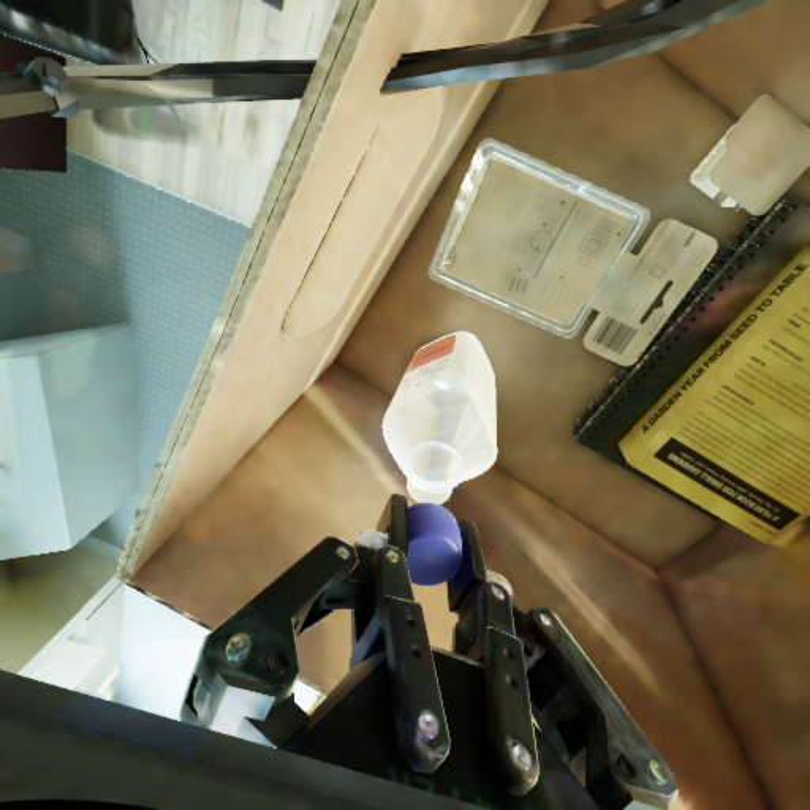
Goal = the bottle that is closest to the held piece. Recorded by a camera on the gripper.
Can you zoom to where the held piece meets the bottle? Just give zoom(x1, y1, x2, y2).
zoom(340, 430, 510, 600)
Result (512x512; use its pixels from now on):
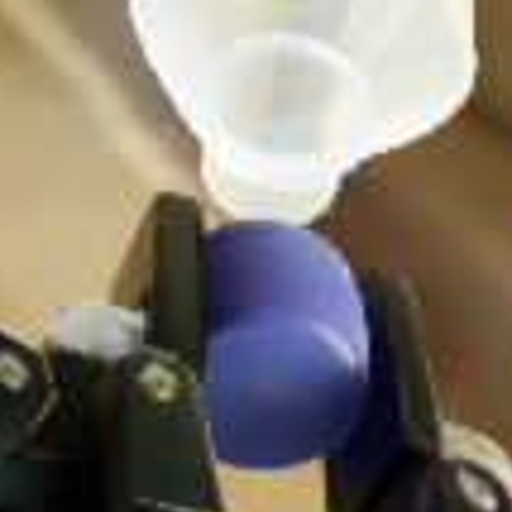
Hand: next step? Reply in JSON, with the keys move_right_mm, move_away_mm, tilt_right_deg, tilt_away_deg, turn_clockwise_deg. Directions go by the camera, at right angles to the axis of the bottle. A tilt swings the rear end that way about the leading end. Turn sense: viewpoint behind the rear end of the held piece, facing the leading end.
{"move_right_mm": -2.0, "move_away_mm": -2.6, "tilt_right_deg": -9, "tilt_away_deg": 4, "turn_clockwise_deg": 0}
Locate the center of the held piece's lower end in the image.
(258, 295)
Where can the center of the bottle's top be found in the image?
(269, 174)
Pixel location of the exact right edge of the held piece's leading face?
(353, 306)
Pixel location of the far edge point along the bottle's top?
(259, 228)
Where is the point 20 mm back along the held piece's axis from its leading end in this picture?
(263, 389)
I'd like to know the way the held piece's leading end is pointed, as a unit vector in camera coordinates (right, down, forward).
[0.01, -0.39, 0.92]
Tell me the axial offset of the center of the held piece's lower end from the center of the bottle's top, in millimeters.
26.6 mm
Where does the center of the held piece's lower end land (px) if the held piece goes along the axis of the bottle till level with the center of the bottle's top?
(278, 189)
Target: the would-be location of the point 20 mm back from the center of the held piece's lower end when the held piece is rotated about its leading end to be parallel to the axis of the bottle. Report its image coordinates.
(239, 393)
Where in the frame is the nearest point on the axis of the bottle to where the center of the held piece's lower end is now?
(248, 279)
